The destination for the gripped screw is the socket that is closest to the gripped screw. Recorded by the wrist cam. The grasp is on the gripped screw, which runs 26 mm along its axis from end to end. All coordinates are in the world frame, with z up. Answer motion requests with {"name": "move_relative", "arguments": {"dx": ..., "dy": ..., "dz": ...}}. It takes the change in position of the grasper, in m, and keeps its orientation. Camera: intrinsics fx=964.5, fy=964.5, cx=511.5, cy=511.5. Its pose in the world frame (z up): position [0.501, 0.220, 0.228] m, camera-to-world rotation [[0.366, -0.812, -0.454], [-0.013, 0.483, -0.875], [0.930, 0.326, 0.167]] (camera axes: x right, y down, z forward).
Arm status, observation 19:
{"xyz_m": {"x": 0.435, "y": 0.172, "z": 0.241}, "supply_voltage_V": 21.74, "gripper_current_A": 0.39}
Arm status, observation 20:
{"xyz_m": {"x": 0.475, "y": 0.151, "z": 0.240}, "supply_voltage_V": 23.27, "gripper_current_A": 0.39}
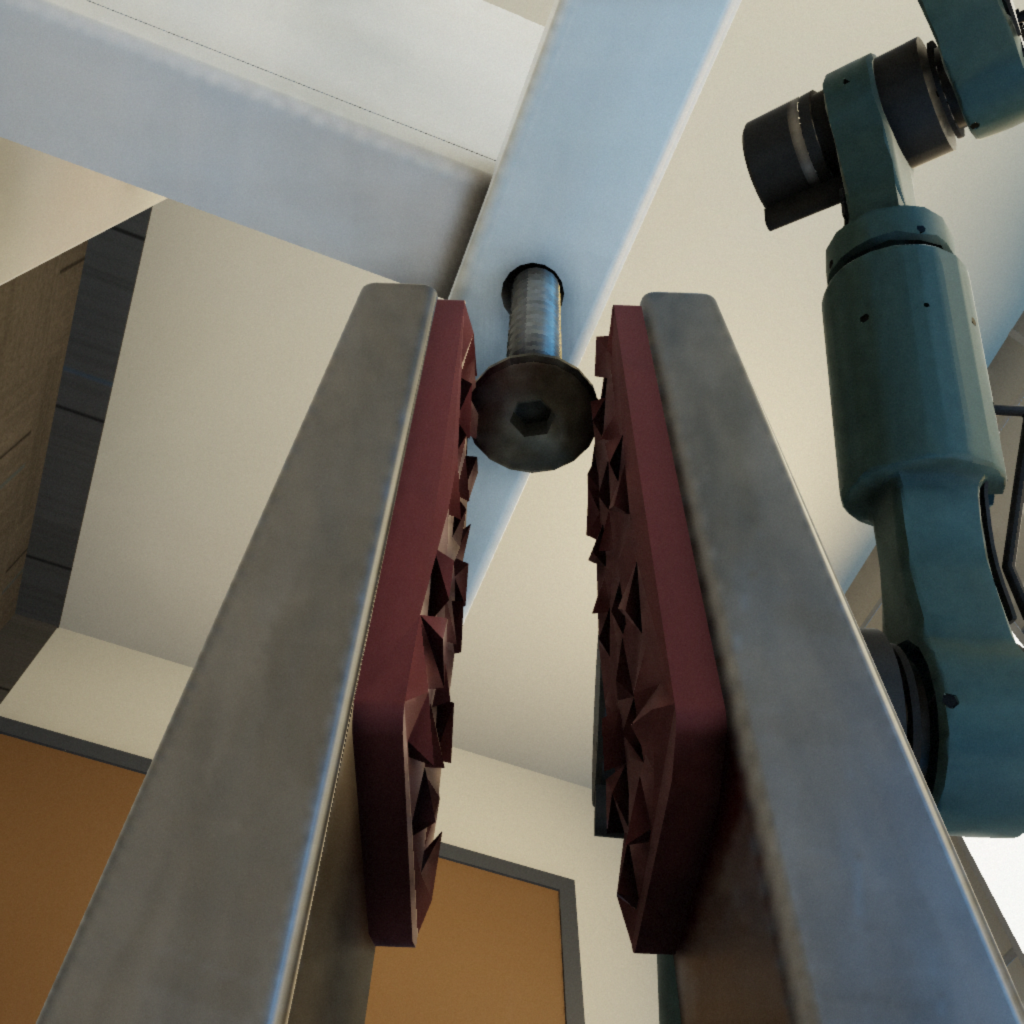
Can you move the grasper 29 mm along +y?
{"name": "move_relative", "arguments": {"dx": 0.000, "dy": 0.029, "dz": 0.000}}
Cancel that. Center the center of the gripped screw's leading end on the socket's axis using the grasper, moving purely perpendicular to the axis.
{"name": "move_relative", "arguments": {"dx": -0.002, "dy": 0.000, "dz": 0.000}}
